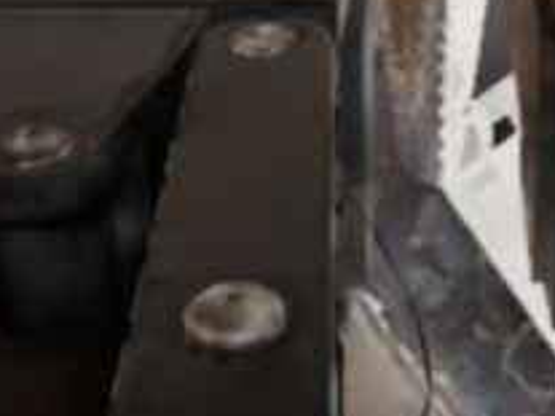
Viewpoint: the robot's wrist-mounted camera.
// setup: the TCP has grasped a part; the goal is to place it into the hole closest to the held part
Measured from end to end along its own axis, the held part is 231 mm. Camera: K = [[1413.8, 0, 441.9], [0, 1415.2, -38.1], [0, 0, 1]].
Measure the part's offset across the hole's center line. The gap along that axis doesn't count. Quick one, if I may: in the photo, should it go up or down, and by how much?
Up, 3.9 mm
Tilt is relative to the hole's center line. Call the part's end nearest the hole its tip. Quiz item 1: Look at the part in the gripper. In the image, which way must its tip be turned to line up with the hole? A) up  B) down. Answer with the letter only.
A
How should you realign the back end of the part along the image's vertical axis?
Tilt it down
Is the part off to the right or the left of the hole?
It's off to the left.
